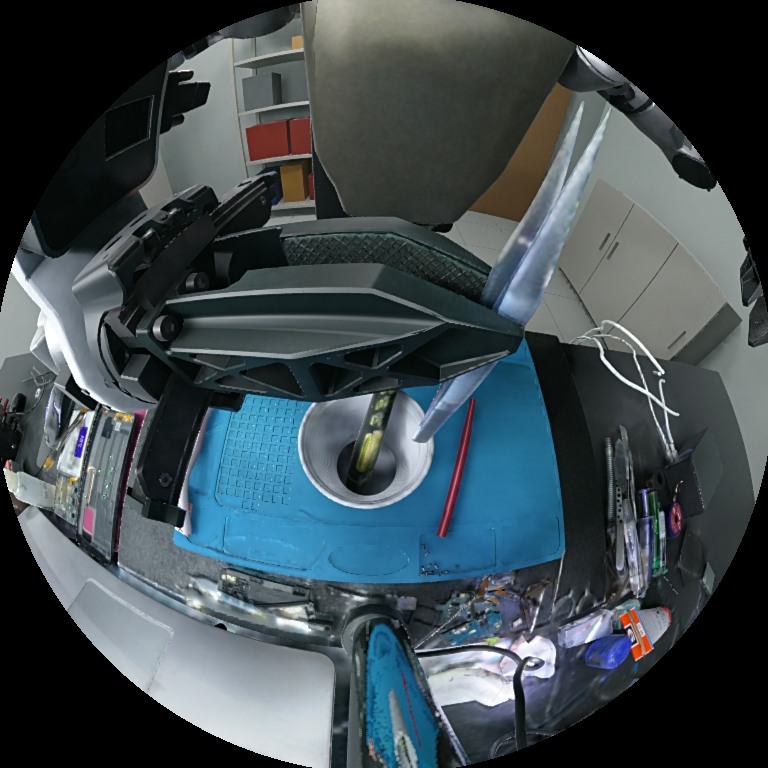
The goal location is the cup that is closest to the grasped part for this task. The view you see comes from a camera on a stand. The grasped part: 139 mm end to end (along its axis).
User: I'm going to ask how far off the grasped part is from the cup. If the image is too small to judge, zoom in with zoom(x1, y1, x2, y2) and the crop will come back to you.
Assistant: zoom(210, 290, 580, 660)
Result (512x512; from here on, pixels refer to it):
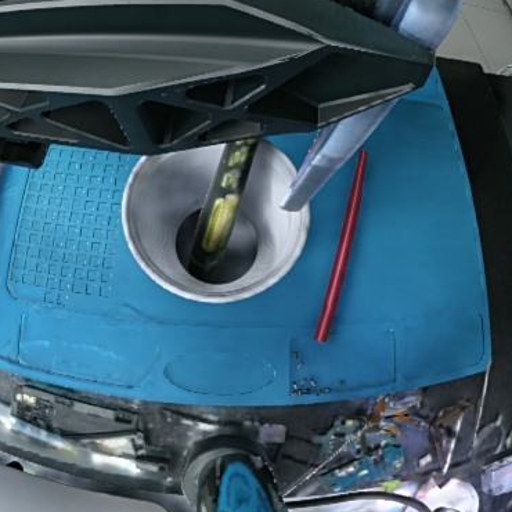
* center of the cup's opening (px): [216, 205]
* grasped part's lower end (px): [290, 210]
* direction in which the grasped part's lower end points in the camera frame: [-0.09, 0.50, 0.86]
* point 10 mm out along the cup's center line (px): [216, 196]
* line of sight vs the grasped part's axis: 21°
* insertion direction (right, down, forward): [-0.07, 0.50, 0.86]
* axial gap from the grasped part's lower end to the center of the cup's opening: 1.6 mm
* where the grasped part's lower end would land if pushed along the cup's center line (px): [289, 211]
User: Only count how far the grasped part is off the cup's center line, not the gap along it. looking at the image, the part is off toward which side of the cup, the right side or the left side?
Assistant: the right side
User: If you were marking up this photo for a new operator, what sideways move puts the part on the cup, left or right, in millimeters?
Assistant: Left, 26.3 mm
